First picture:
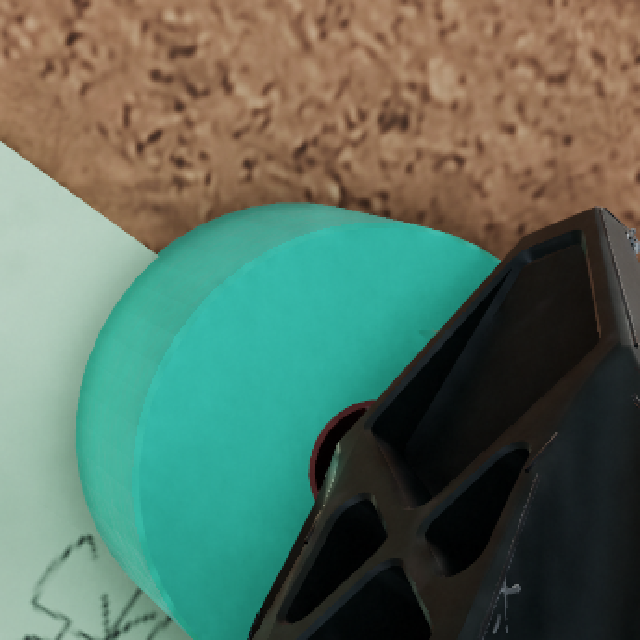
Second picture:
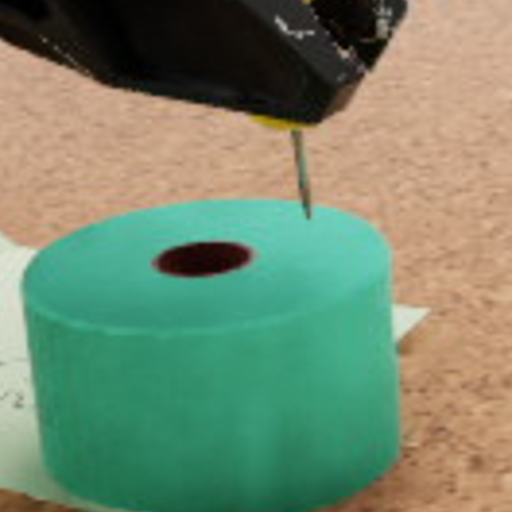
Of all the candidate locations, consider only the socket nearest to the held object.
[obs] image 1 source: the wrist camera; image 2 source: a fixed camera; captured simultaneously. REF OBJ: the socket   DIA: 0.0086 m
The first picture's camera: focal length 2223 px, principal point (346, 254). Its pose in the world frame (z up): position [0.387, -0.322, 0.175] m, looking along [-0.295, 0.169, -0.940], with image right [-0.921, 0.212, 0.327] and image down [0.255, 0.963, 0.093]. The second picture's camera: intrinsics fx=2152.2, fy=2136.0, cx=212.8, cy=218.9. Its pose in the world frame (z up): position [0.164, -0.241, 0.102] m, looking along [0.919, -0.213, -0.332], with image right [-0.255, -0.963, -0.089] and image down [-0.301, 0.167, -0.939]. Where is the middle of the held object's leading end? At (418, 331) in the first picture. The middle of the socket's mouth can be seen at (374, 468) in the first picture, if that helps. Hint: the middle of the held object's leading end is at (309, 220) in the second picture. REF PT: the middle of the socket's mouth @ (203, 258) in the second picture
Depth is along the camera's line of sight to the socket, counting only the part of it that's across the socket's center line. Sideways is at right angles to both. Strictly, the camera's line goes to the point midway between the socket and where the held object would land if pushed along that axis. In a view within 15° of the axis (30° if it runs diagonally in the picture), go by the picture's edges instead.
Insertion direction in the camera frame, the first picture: [-0.33, -0.09, 0.94]
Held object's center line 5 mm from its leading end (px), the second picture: (302, 172)
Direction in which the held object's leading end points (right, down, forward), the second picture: [0.14, 0.86, 0.49]
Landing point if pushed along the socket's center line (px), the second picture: (311, 255)
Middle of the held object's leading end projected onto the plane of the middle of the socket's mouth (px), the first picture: (400, 324)
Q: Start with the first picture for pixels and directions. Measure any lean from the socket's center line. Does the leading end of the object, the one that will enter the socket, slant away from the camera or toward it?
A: toward
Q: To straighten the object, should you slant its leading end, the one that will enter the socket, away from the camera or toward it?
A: away
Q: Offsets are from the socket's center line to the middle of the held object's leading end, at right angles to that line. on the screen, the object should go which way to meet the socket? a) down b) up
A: a
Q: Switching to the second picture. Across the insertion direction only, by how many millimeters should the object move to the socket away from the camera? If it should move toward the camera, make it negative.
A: +1.7 mm
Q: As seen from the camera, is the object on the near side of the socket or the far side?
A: near
